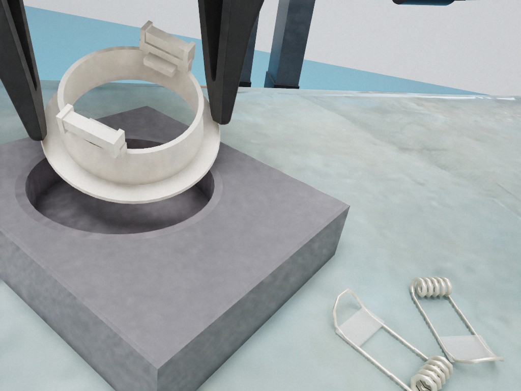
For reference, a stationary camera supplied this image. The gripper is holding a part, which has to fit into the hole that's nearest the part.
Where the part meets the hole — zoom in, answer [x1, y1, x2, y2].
[0, 30, 320, 350]
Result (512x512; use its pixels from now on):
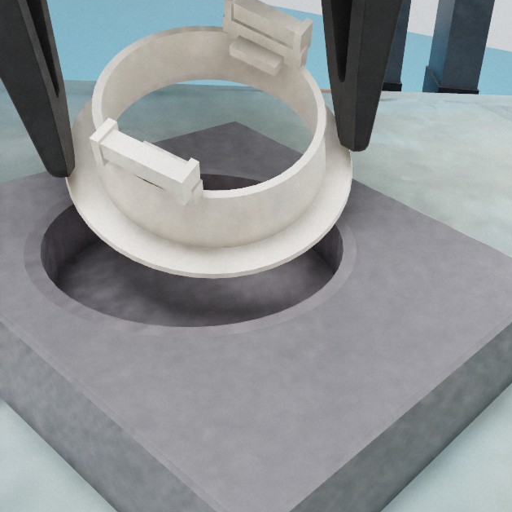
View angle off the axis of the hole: 58 deg

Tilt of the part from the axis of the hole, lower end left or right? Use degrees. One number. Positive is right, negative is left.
1
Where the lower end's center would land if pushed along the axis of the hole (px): (216, 216)

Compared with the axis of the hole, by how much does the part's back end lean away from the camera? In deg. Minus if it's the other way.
-27
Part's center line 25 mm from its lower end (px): (212, 80)
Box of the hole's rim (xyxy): [40, 173, 342, 327]
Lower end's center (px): (216, 159)

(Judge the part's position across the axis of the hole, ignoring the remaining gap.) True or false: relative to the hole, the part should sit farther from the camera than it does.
False
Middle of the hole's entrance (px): (201, 237)
